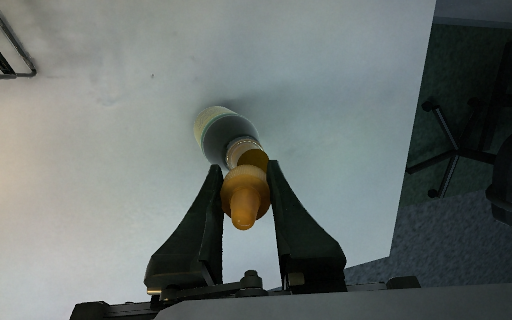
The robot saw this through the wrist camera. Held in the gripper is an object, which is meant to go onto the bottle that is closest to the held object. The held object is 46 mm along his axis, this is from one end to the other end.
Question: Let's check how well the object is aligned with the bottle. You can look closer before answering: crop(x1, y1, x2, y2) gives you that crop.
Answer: crop(150, 100, 310, 260)
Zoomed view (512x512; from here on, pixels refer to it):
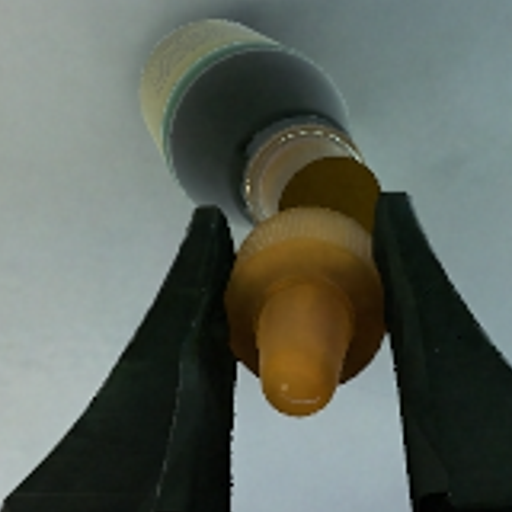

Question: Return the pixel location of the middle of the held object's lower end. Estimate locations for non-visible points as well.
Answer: (309, 279)

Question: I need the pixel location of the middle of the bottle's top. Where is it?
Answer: (331, 210)

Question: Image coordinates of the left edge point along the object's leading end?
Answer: (232, 280)

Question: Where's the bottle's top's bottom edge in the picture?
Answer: (331, 262)

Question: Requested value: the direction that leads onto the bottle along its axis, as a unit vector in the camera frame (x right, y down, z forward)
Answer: [-0.32, -0.29, 0.90]

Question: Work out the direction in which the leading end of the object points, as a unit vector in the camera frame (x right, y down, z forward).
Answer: [0.00, -0.26, 0.97]

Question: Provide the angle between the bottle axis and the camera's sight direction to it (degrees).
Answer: 26

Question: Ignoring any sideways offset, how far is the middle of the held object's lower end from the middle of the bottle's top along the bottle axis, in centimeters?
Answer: 2.01 cm

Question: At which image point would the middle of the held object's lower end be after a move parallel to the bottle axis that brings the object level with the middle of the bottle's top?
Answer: (283, 244)

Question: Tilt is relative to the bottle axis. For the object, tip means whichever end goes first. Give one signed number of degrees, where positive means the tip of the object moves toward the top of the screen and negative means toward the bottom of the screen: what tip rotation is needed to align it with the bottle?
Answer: 3

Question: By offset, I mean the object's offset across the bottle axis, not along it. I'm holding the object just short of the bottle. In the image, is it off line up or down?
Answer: down

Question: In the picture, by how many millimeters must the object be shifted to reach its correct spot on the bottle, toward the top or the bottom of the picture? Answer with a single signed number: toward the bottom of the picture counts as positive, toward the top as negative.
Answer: -6.9 mm

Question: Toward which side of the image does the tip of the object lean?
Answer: Right

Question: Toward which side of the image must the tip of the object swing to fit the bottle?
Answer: Left
